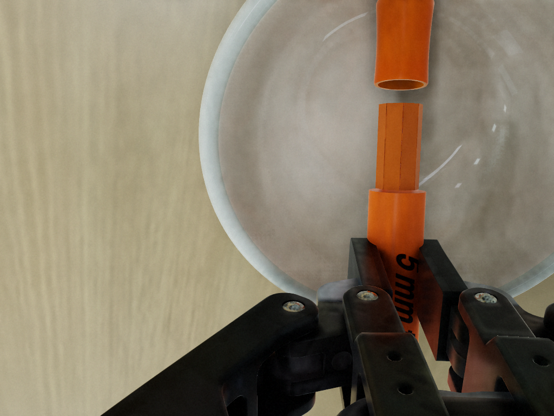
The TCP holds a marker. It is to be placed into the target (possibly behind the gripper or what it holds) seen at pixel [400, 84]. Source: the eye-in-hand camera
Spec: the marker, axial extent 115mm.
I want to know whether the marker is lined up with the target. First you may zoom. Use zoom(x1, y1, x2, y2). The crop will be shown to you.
zoom(284, 30, 554, 300)
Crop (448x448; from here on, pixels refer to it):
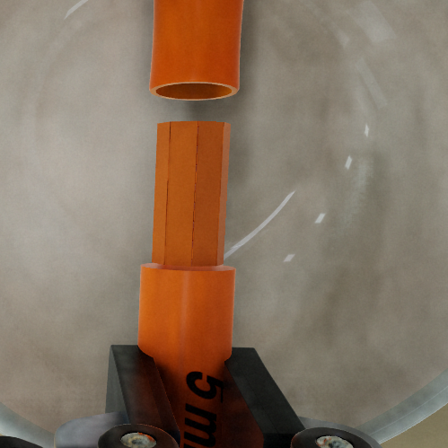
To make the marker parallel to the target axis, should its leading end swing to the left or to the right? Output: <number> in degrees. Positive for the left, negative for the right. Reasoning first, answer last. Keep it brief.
Leading end at [193, 123]
50 mm back along its center line: [182, 383]
If it were straight, that would be at [179, 387]
The difference has a component of 2.1 px to the right
At about 5.32 px/mm, that's 2.1 / 5.32 = 0.4 mm
Its tail end leans asin(0.4 / 50) = 0° that way
Final answer: 0
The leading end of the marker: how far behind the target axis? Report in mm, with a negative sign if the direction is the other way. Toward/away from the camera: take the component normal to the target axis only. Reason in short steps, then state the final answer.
Leading end at [193, 123], target at [193, 91]
Gap along the axis ≈ 8.4 mm
Pushed straight in, it lands at [196, 78]
Its miss has a component of 12.6 px toward the viewer
Scale that way ≈ 1.16 px/mm
Offset = 12.6 / 1.16 = 10.9 mm
Final answer: -10.9
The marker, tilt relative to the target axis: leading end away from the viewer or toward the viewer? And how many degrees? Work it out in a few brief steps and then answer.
Leading end at [193, 123]
50 mm back along its center line: [182, 383]
If it were straight, that would be at [179, 387]
The difference has a component of 3.2 px away from the viewer
At about 0.62 px/mm, that's 3.2 / 0.62 = 5.2 mm
Its tail end leans asin(5.2 / 50) = 6° that way, so its leading end points toward the viewer
Final answer: 6 degrees toward
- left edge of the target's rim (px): [155, 91]
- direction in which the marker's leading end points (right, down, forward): [0.02, -0.99, -0.13]
